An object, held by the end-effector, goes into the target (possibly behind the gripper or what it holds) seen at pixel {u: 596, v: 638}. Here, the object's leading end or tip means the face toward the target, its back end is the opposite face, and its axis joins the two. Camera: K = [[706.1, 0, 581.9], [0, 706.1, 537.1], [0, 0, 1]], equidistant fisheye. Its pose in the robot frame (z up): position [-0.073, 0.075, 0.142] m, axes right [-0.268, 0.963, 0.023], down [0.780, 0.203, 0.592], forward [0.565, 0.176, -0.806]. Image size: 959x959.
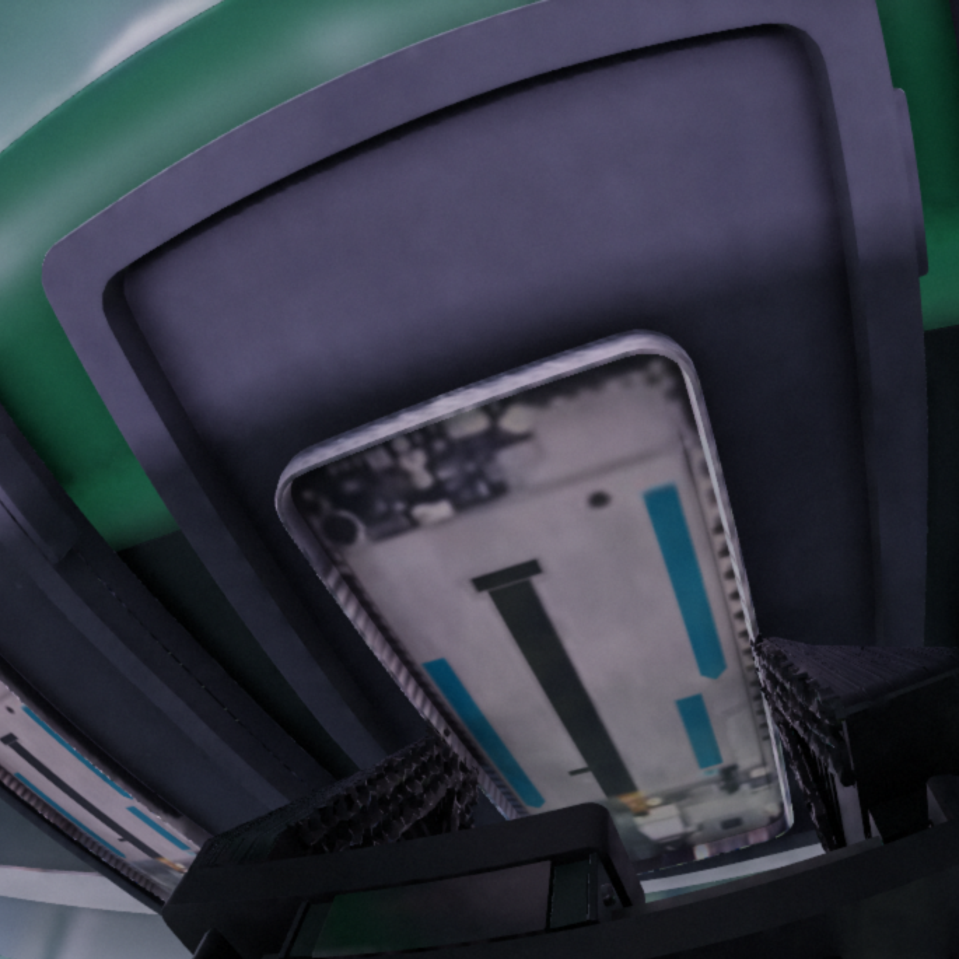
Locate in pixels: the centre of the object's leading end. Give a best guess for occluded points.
[602, 695]

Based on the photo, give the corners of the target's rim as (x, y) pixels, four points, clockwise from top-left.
[81, 282], [824, 13], [878, 813], [497, 886]

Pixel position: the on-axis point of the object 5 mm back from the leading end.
[604, 711]

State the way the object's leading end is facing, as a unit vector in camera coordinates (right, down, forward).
[-0.08, -0.60, 0.80]

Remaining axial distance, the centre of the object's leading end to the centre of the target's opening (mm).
6.2 mm

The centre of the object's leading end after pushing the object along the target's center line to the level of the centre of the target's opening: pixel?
[601, 675]

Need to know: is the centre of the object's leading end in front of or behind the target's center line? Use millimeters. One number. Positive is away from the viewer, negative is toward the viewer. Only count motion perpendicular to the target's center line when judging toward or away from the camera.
12.7

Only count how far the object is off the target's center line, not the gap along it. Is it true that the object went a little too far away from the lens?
Yes

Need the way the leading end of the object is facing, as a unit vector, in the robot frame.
[0.01, -0.06, -1.00]

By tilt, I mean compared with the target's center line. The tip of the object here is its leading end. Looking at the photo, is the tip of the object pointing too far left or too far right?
It's pointing too far left.

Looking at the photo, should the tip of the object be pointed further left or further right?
It should be pointed further right.

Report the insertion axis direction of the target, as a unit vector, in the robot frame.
[0.00, 0.00, -1.00]

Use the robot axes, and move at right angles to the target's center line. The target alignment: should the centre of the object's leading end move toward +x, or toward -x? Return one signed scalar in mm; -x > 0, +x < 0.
11.8

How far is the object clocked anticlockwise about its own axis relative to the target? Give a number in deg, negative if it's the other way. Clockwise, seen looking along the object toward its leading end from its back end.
2

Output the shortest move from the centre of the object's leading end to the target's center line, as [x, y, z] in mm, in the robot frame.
[-11.8, -4.7, 0.0]

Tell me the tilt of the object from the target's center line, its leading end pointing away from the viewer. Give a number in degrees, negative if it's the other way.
-1

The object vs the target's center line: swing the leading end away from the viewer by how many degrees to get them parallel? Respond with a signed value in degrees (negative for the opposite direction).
1
